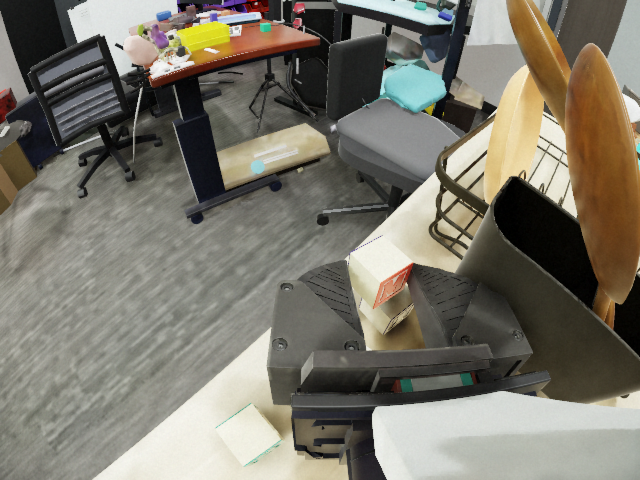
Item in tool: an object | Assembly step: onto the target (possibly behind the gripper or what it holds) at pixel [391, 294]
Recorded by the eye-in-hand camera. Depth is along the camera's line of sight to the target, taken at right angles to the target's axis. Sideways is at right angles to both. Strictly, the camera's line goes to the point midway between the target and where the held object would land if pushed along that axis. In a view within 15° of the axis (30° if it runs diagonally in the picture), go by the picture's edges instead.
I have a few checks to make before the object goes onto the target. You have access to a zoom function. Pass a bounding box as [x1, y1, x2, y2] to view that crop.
[290, 230, 460, 400]
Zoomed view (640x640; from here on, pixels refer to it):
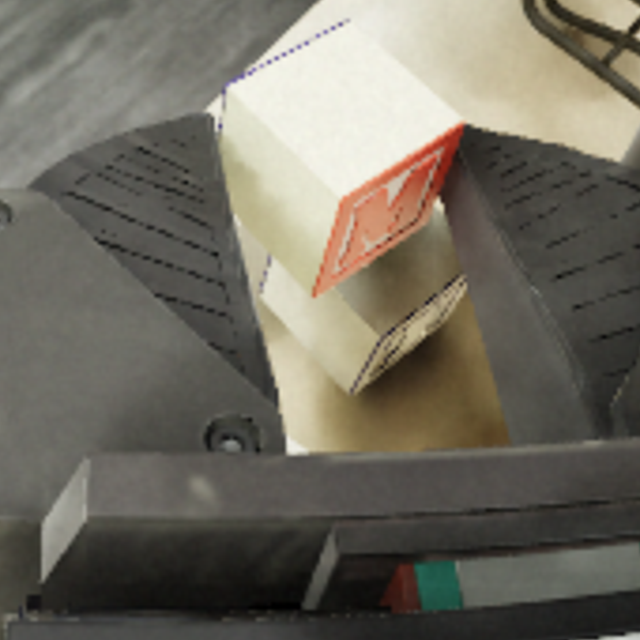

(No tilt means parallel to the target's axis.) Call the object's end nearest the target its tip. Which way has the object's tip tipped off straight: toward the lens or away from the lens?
Toward the lens, by 6°.

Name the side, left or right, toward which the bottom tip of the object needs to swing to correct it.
left

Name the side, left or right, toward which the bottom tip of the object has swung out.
right

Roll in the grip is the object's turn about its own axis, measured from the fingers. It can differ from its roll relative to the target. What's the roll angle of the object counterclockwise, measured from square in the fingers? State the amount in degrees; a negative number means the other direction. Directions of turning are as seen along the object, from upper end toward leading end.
35

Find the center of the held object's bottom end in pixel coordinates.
(318, 206)

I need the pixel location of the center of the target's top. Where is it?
(383, 242)

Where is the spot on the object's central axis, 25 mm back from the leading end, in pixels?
(342, 118)

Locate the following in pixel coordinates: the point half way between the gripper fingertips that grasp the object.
(334, 108)

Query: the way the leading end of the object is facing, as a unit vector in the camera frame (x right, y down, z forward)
[-0.03, 0.71, 0.71]

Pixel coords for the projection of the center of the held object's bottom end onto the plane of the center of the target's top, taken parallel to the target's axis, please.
(310, 229)

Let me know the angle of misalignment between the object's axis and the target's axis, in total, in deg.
7 degrees
